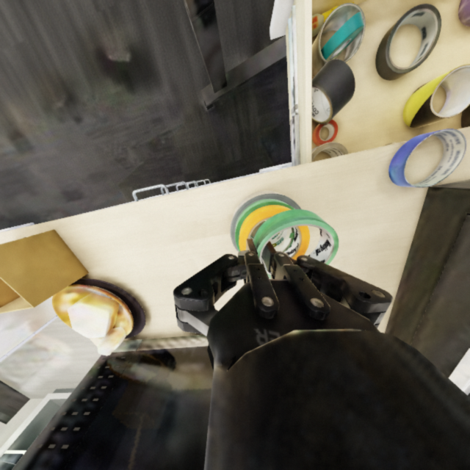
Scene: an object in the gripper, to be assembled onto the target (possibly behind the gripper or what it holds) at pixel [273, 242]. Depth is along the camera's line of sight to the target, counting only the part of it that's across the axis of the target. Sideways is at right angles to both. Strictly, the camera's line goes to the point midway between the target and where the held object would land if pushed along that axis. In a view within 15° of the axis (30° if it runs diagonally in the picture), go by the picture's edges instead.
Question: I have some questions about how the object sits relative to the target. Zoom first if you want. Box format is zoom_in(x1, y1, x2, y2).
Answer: zoom_in(190, 140, 370, 320)
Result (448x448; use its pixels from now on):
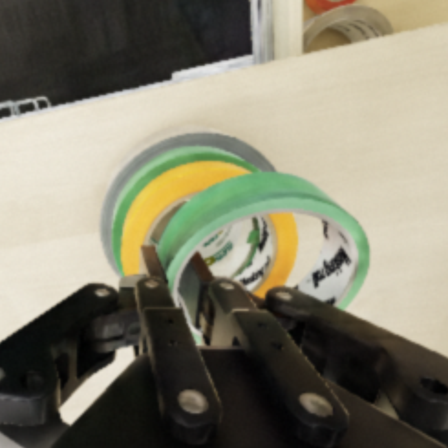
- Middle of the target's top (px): [208, 255]
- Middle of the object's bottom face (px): [244, 254]
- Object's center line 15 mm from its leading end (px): [255, 273]
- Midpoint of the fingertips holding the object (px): [167, 265]
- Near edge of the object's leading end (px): [207, 186]
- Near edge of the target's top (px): [165, 182]
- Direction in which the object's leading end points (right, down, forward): [-0.01, -0.55, 0.84]
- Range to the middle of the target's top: 22.0 cm
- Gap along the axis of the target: 29.0 mm
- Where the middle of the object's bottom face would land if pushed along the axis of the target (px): [229, 232]
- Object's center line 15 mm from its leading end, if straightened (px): [254, 268]

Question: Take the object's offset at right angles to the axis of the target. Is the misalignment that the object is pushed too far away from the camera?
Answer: No

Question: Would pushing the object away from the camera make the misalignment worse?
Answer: No

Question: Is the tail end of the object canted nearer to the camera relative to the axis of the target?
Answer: No

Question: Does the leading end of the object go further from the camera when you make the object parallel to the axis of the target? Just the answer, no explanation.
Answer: Yes
